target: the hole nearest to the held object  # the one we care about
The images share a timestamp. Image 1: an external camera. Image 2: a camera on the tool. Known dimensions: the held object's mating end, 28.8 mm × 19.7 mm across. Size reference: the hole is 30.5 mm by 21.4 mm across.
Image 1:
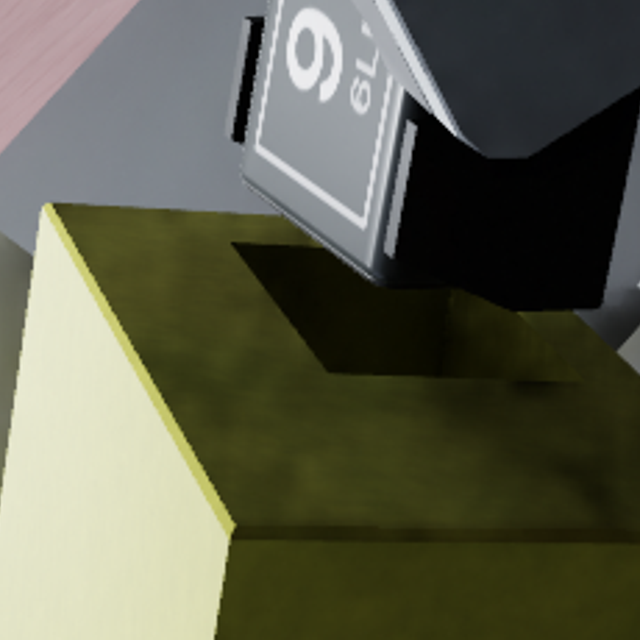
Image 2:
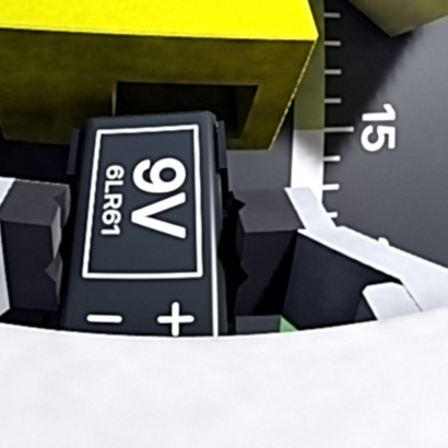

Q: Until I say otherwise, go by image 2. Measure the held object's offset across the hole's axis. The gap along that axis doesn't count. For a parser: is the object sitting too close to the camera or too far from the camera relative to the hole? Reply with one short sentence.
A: It is too close to the camera.
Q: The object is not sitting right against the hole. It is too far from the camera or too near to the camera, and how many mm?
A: Too near to the camera, by 3 mm.
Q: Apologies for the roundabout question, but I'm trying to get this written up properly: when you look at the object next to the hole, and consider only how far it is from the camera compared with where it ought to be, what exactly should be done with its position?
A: Move it farther from the camera
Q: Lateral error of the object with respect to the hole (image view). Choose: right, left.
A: Left
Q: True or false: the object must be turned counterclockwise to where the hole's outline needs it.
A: False
